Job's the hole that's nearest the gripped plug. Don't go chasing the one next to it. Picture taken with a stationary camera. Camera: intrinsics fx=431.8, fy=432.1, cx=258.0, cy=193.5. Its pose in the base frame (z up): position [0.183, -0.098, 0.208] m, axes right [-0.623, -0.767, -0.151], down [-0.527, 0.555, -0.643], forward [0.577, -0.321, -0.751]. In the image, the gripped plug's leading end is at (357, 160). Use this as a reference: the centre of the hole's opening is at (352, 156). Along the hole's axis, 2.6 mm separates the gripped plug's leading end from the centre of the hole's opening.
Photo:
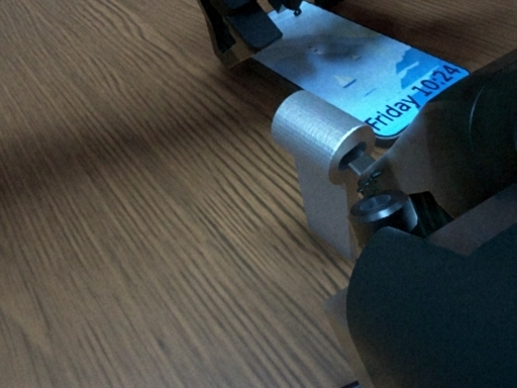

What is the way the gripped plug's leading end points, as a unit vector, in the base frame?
[0.98, -0.19, 0.00]

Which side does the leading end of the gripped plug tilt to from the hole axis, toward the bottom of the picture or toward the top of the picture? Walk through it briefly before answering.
Leading end at (357, 160)
10 mm back along its center line: (378, 179)
If it were straight, that would be at (382, 176)
The difference has a component of 5.0 px toward the bottom of the picture
At about 3.36 px/mm, that's 5.0 / 3.36 = 1.5 mm
Its rear end leans asin(1.5 / 10) = 9° that way, so its leading end points toward the top of the picture
=> Up

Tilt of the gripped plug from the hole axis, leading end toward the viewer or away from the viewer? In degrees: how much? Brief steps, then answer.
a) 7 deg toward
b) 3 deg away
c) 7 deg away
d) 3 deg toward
If it were straight, the gripped plug would be seen about 63° from end-on
It's seen about 56° from end-on
Its rear end leans 63 - 56 = 7° toward the viewer, so its leading end points away from the viewer
=> c

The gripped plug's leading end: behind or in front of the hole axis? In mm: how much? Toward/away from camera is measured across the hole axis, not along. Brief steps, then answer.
Leading end at (357, 160), hole at (352, 156)
Gap along the axis ≈ 2.6 mm
Pushed straight in, it lands at (351, 156)
Its miss has a component of 0.3 px toward the viewer
Scale that way ≈ 1.5 px/mm
Offset = 0.3 / 1.5 = 0.2 mm
=> 0.2 mm in front

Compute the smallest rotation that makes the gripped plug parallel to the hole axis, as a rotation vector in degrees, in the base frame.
[0, 0, 11]

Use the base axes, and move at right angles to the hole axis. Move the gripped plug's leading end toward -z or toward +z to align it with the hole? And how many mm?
0.0 mm
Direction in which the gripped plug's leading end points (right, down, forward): [-0.47, -0.62, 0.63]
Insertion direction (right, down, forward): [-0.62, -0.53, 0.58]
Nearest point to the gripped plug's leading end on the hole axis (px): (358, 160)
